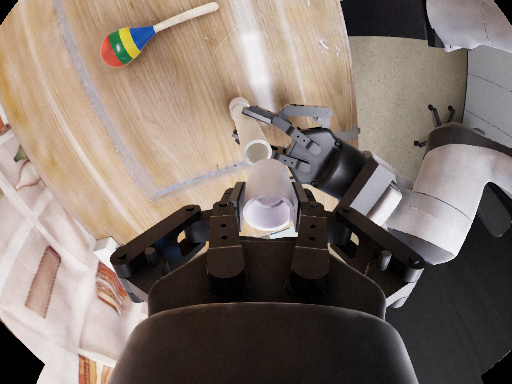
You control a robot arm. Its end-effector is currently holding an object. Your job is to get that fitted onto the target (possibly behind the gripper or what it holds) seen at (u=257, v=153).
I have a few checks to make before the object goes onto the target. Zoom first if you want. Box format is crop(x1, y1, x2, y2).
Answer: crop(210, 120, 330, 240)
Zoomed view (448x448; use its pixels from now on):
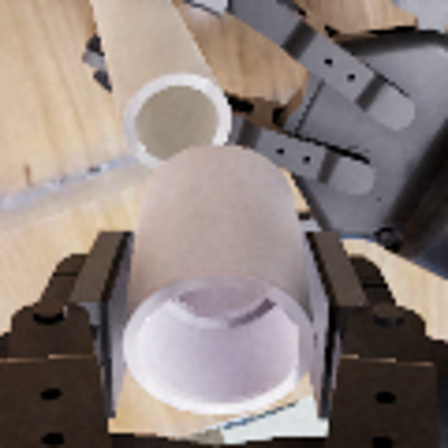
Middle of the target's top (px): (177, 124)
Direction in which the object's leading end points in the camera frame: [0.04, -0.61, 0.79]
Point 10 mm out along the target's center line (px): (184, 143)
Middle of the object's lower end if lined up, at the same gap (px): (200, 185)
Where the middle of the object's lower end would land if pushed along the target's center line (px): (193, 148)
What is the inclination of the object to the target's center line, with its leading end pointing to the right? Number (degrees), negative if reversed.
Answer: 11
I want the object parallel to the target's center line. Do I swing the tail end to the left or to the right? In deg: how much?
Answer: Right, 11°
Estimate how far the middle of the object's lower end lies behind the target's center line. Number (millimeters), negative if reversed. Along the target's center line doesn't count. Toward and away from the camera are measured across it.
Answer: 7.8
